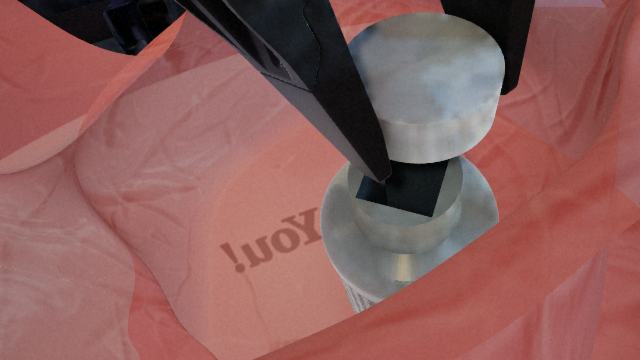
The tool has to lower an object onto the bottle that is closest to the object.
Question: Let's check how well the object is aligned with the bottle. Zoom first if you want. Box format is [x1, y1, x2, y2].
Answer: [210, 0, 540, 330]
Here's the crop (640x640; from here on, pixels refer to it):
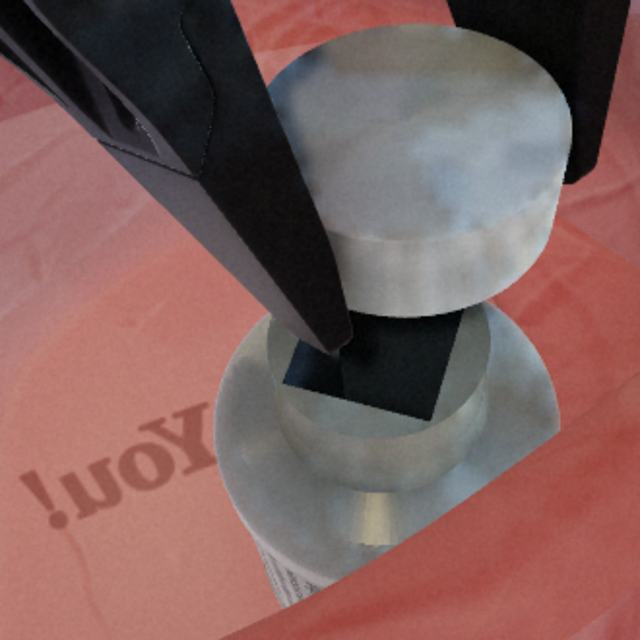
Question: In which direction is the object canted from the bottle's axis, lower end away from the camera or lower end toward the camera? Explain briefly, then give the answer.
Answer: If it were straight, the object would be seen about 38° from end-on
It's seen about 44° from end-on
Its rear end leans 44 - 38 = 6° away from the camera, so its lower end points toward the camera
=> Toward
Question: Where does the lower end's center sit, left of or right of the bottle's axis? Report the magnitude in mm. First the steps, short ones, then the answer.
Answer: Lower end at [402, 201], bottle at [376, 337]
Gap along the axis ≈ 11.8 mm
Pushed straight on, it lands at [402, 251]
Its miss has a component of 28.6 px right
Scale that way ≈ 7.05 px/mm
Offset = 28.6 / 7.05 = 4.1 mm
=> 4.1 mm right
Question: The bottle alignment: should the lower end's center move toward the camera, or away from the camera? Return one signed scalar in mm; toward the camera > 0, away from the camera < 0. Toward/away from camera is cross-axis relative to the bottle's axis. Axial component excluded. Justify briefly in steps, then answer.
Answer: Lower end at [402, 201], bottle at [376, 337]
Gap along the axis ≈ 11.8 mm
Pushed straight on, it lands at [402, 251]
Its miss has a component of 85.0 px away from the camera
Scale that way ≈ 5.84 px/mm
Offset = 85.0 / 5.84 = 14.6 mm
=> 14.6
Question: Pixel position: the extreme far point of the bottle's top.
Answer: [374, 246]
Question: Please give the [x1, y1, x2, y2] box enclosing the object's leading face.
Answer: [260, 104, 553, 316]
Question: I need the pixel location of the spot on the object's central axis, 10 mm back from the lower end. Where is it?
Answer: [404, 147]
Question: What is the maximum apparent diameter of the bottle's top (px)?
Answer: 224
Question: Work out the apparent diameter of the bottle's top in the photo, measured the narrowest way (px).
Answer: 190
